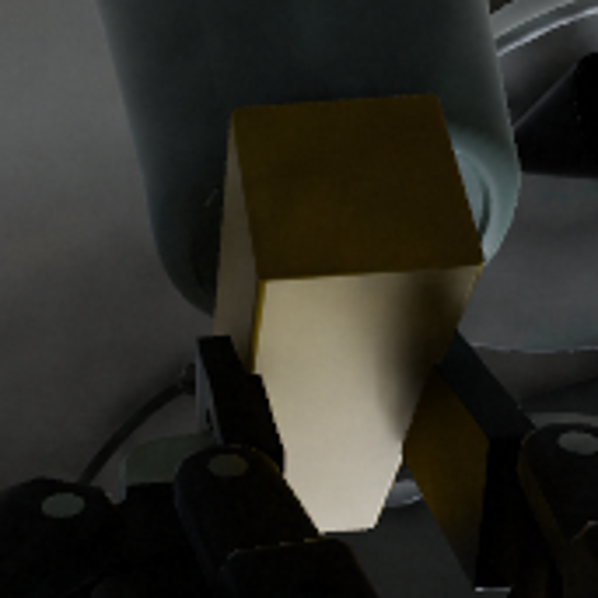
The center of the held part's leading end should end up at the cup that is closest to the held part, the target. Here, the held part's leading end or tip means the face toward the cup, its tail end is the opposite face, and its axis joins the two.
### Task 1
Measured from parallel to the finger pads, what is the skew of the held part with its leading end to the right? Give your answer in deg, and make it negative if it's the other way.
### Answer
-1
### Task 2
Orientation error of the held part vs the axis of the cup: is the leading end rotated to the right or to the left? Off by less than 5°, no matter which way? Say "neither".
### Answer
neither
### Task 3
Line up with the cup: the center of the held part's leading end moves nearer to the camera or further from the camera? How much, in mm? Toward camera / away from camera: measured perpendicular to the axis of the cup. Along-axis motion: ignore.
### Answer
nearer, 0.8 mm
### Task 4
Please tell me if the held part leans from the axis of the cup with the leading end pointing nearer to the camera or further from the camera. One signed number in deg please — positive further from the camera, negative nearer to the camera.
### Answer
-6
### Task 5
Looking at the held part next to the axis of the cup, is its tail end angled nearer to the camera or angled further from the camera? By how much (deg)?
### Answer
further, 6°
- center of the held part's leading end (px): (300, 278)
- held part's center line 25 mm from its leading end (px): (327, 419)
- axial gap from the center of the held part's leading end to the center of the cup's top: 6.8 mm
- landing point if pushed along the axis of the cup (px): (295, 246)
